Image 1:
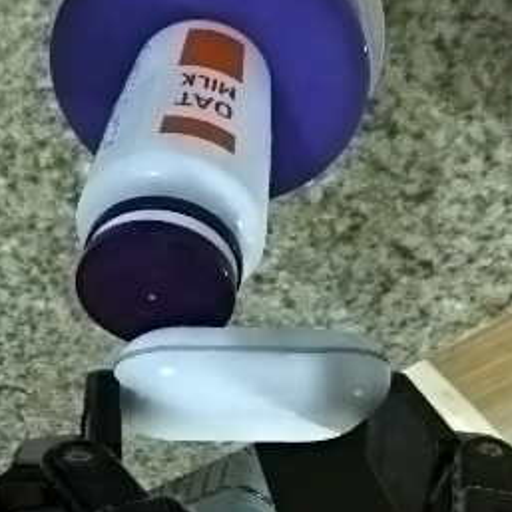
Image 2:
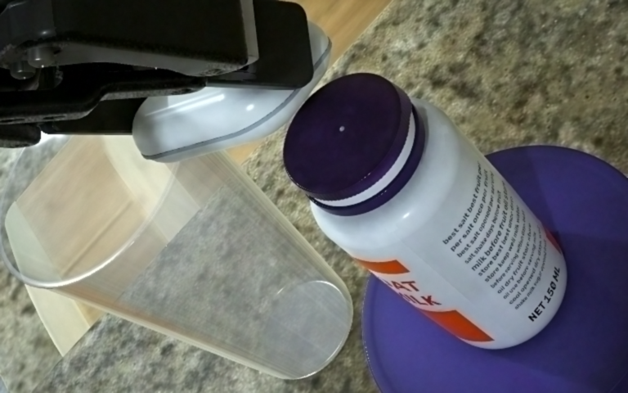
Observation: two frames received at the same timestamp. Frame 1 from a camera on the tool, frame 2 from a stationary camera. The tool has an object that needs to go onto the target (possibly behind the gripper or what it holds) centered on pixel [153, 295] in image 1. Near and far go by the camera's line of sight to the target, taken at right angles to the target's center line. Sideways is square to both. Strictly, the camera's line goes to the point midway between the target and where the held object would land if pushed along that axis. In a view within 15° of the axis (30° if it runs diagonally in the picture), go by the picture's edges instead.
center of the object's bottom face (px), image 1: (247, 349)
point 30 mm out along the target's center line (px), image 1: (130, 394)
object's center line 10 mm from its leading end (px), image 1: (248, 392)
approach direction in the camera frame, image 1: [0.22, -0.69, 0.69]
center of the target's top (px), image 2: (340, 131)
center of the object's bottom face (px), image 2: (247, 117)
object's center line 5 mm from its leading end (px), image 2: (238, 103)
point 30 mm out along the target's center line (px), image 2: (279, 73)
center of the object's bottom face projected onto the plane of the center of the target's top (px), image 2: (273, 139)
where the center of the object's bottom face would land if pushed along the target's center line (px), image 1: (251, 309)
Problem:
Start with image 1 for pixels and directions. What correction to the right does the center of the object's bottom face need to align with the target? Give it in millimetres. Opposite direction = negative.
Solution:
-23.3
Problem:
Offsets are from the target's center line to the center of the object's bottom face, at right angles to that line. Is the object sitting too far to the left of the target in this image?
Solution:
No
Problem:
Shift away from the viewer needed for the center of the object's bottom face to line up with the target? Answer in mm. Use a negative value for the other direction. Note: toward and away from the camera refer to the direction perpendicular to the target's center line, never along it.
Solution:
0.5
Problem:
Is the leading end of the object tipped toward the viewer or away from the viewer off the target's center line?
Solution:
toward
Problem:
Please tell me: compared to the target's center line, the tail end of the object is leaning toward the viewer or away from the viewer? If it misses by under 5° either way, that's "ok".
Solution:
away
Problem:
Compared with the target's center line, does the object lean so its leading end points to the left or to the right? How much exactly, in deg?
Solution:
left, 9.3°
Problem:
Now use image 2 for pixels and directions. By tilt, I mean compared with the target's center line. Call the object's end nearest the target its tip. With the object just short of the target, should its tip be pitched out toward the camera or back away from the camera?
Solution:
Back away from the camera
